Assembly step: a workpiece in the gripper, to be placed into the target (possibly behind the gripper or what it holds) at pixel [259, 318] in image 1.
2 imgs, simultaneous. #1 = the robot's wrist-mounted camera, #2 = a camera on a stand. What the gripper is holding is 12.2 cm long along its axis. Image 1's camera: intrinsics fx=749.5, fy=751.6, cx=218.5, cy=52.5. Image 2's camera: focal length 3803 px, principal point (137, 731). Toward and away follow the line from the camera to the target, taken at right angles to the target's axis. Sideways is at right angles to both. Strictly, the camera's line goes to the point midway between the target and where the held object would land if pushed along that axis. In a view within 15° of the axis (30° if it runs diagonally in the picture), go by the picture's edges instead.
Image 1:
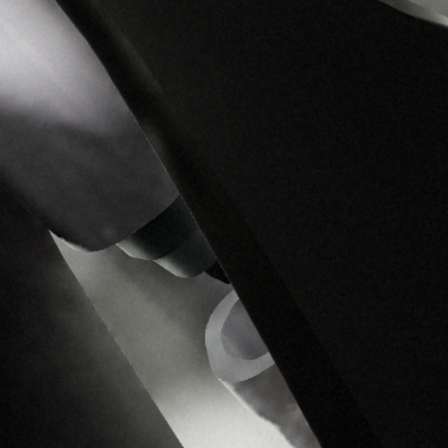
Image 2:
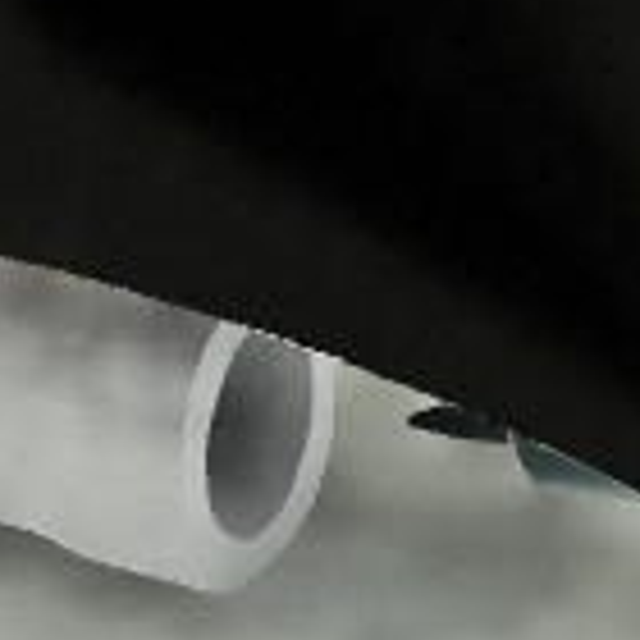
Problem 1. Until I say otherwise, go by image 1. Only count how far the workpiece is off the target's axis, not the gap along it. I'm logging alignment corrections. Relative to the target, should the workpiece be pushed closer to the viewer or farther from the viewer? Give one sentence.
It should be pushed farther from the viewer.
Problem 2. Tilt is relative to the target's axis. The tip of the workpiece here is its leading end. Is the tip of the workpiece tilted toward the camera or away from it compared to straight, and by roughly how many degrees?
Away from the camera, 14.5°
